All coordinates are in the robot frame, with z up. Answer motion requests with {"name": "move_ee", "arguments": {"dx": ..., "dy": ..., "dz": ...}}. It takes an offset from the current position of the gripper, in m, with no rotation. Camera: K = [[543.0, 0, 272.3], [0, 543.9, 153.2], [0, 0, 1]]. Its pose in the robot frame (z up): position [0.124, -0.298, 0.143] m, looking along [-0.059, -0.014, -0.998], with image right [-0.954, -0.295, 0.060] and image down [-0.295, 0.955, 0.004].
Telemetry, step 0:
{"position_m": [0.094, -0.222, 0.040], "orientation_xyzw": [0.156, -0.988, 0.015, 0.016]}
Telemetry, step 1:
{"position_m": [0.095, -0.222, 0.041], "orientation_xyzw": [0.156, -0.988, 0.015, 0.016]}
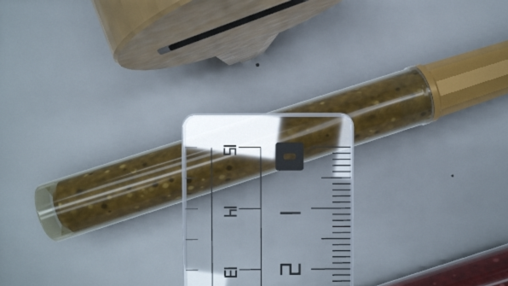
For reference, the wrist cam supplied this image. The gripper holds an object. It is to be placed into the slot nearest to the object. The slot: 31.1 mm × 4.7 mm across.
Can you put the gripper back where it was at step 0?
{"name": "move_ee", "arguments": {"dx": -0.001, "dy": 0.000, "dz": -0.001}}

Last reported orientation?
[0.156, -0.988, 0.015, 0.016]

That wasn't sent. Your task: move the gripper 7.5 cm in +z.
{"name": "move_ee", "arguments": {"dx": 0.000, "dy": 0.000, "dz": 0.075}}

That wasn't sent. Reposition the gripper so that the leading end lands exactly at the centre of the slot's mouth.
{"name": "move_ee", "arguments": {"dx": 0.008, "dy": -0.016, "dz": -0.008}}
